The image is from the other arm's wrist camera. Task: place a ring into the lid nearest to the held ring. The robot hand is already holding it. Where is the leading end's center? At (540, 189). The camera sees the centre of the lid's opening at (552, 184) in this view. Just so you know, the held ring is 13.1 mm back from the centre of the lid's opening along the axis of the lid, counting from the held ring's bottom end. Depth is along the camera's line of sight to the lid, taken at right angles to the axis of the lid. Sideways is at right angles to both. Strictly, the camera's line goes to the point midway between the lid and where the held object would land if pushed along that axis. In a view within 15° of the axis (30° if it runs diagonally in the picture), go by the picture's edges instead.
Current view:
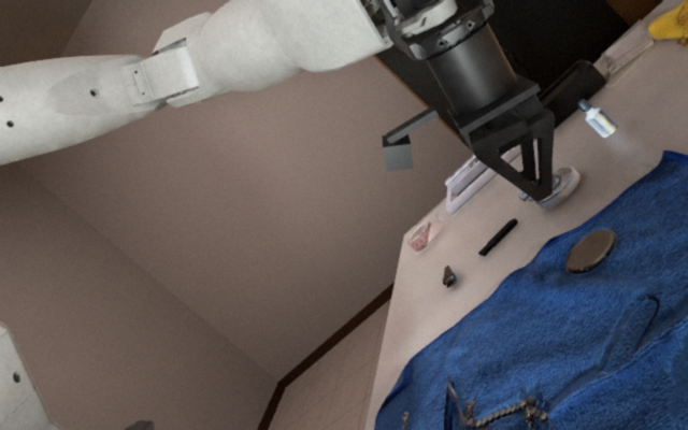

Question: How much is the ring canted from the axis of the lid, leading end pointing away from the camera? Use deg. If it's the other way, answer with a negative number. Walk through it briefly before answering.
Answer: If it were straight, the ring would be seen about 70° from end-on
It's seen about 65° from end-on
Its upper end leans 70 - 65 = 5° nearer to the camera, so its leading end points further from the camera
=> +5
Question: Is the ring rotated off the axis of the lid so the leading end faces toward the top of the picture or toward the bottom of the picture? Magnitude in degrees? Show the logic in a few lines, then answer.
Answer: Leading end at (540, 189)
10 mm back along its center line: (535, 180)
If it were straight, that would be at (533, 181)
The difference has a component of 2.8 px toward the top of the picture
At about 1.15 px/mm, that's 2.8 / 1.15 = 2.4 mm
Its upper end leans asin(2.4 / 10) = 14° that way, so its leading end points toward the bottom of the picture
=> 14° down
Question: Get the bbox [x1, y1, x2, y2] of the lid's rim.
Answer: [533, 167, 571, 201]
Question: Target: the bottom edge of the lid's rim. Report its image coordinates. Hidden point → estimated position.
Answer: (534, 200)
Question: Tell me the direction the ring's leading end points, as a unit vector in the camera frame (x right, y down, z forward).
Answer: [0.56, 0.78, 0.28]
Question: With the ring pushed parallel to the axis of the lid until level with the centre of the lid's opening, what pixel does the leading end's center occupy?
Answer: (550, 199)
